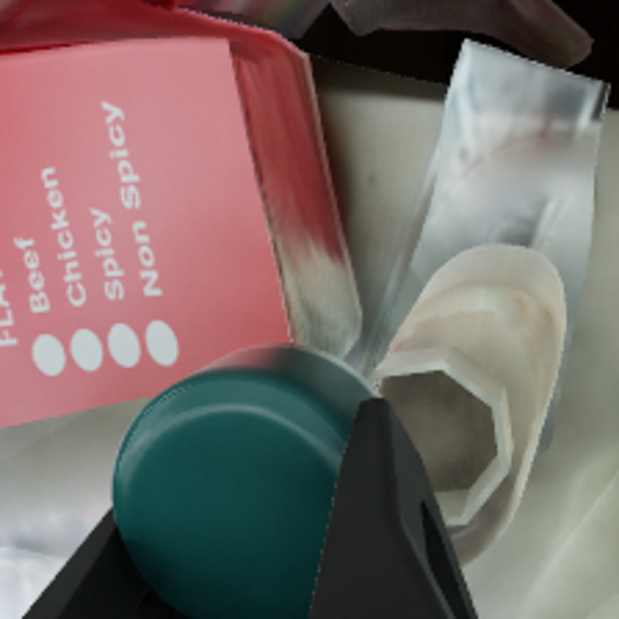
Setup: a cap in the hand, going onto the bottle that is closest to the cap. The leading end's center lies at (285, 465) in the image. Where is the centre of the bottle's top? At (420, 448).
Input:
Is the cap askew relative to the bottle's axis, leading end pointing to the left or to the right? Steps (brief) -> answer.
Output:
Leading end at (285, 465)
20 mm back along its center line: (243, 506)
If it were straight, that would be at (250, 502)
The difference has a component of 7.5 px to the left
At about 7.6 px/mm, that's 7.5 / 7.6 = 1.0 mm
Its tail end leans asin(1.0 / 20) = 3° that way, so its leading end points to the right
Answer: Right
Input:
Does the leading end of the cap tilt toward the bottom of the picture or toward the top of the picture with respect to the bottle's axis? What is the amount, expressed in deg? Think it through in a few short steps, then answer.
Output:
Leading end at (285, 465)
20 mm back along its center line: (243, 506)
If it were straight, that would be at (250, 502)
The difference has a component of 4.2 px toward the bottom of the picture
At about 7.51 px/mm, that's 4.2 / 7.51 = 0.6 mm
Its tail end leans asin(0.6 / 20) = 2° that way, so its leading end points toward the top of the picture
Answer: Up, 2°
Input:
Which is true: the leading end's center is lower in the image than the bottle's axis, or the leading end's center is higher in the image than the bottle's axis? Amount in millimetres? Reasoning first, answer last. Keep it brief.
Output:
Leading end at (285, 465), bottle at (420, 448)
Gap along the axis ≈ 29.7 mm
Pushed straight on, it lands at (324, 423)
Its miss has a component of 21.5 px toward the top of the picture
Scale that way ≈ 5.86 px/mm
Offset = 21.5 / 5.86 = 3.7 mm
Answer: Higher, 3.7 mm
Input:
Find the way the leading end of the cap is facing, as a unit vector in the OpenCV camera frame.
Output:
[0.19, -0.31, 0.93]
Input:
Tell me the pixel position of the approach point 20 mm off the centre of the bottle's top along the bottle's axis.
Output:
(405, 477)
